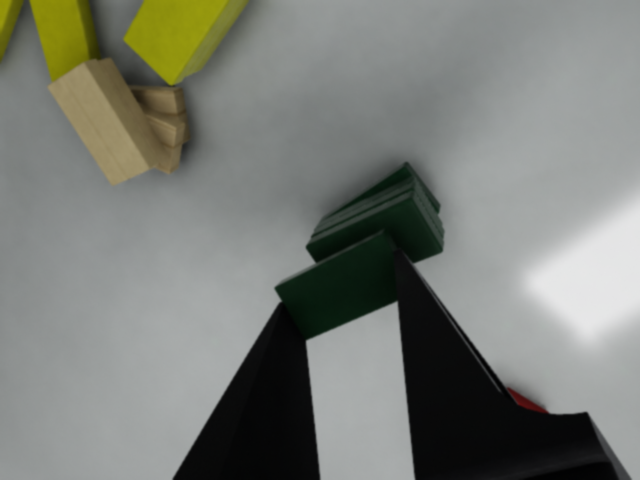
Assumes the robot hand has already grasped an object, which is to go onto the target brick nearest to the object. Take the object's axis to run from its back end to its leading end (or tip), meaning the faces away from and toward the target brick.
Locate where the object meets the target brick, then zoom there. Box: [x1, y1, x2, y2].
[200, 90, 530, 420]
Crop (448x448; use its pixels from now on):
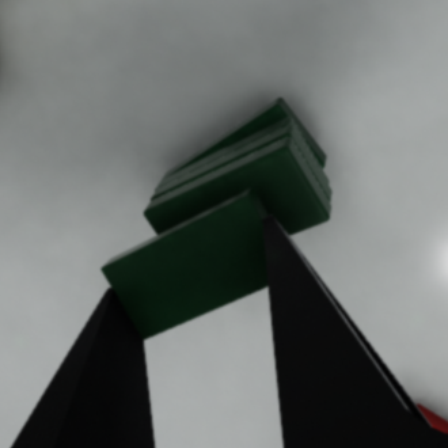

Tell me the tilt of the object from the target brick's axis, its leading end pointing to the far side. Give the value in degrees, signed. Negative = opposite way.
12

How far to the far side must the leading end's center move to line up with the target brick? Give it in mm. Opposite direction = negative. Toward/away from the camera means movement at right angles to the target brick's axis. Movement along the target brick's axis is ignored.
-11

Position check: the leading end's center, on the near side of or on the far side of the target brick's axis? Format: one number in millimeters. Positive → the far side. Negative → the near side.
11
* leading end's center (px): (199, 261)
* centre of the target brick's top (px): (231, 217)
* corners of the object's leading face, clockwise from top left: (109, 258), (252, 186), (297, 265), (151, 328)
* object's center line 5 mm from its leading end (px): (194, 269)
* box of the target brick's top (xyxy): [139, 145, 332, 278]
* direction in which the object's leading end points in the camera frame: [0.29, -0.29, 0.91]
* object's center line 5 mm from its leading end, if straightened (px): (194, 273)
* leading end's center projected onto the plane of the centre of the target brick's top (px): (205, 247)
